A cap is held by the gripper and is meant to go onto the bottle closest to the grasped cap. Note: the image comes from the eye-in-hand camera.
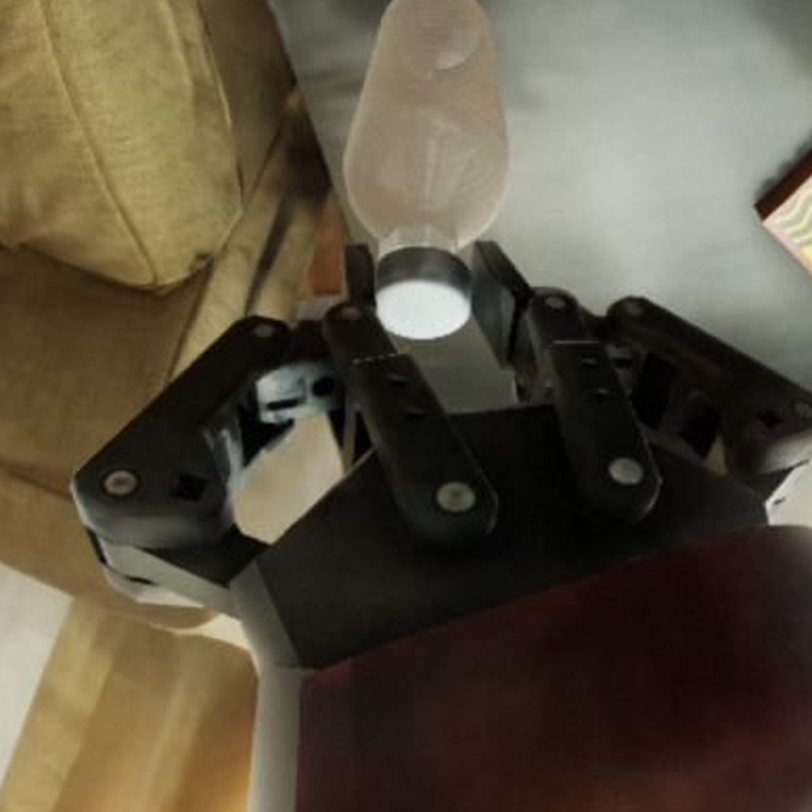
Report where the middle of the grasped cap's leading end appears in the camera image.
(422, 277)
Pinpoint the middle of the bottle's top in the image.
(416, 272)
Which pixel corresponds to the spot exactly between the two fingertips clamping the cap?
(419, 271)
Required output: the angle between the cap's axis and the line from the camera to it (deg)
51°
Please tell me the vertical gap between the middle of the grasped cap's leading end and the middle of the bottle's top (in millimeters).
2 mm
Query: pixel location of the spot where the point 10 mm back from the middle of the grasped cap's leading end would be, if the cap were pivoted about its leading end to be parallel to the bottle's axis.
(419, 302)
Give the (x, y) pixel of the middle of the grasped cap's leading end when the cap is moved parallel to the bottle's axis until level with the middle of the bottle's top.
(422, 272)
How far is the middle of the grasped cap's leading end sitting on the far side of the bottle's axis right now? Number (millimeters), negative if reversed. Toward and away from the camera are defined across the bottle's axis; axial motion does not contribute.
0
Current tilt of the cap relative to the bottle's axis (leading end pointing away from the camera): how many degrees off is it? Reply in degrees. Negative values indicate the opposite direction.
-5
